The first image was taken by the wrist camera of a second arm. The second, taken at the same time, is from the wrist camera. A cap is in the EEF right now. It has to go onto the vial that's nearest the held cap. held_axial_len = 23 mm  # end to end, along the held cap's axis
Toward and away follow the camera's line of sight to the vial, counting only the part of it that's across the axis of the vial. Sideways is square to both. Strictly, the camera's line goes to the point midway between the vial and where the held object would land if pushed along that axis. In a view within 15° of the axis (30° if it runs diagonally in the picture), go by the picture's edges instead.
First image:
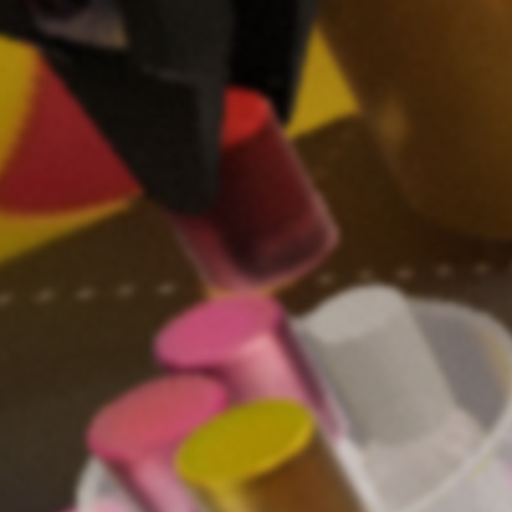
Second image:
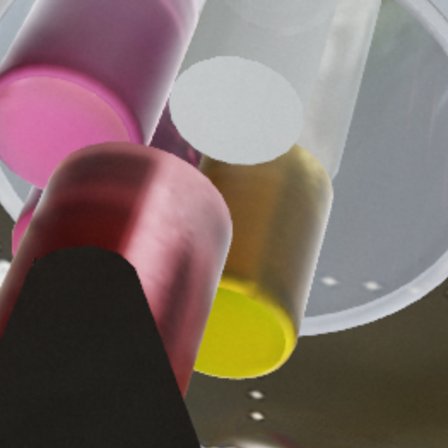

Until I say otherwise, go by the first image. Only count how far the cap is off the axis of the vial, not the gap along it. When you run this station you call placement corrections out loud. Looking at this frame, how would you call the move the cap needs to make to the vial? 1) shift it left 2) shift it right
2
